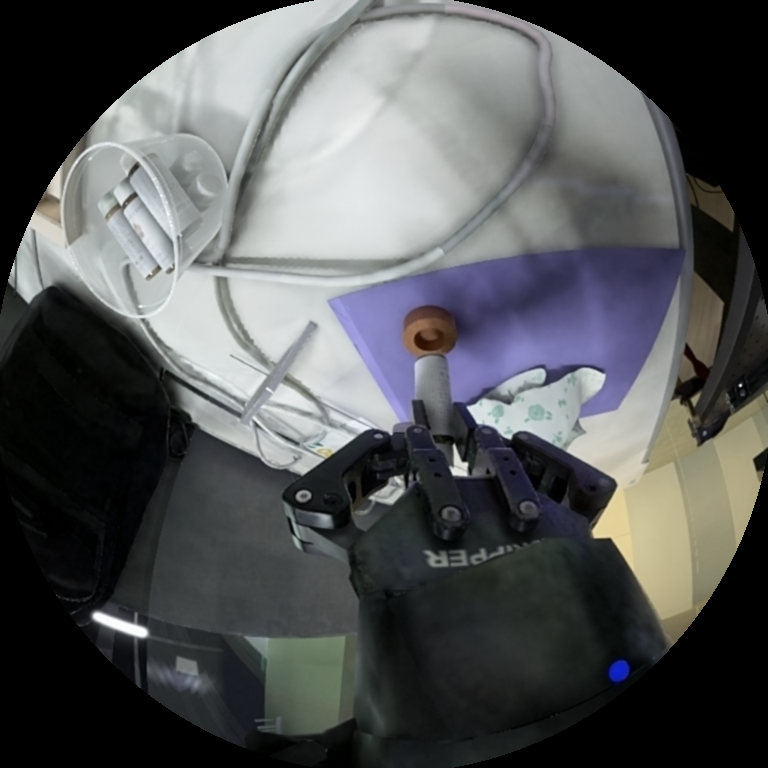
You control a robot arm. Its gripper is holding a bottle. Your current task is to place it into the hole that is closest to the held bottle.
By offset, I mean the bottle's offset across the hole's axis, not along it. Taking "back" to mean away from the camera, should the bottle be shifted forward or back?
back
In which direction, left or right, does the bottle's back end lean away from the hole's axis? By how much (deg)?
1 deg right
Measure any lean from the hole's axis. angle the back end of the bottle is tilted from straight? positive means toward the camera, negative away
-9°
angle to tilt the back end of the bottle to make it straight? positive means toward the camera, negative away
+9°
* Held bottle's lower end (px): [431, 361]
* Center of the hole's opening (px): [430, 340]
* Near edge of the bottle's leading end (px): [431, 351]
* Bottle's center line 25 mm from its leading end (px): [433, 392]
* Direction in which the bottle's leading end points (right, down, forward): [0.03, -0.88, 0.48]
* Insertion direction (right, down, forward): [0.08, -0.79, 0.61]
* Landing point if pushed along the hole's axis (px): [430, 338]
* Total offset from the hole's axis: 2.0 mm
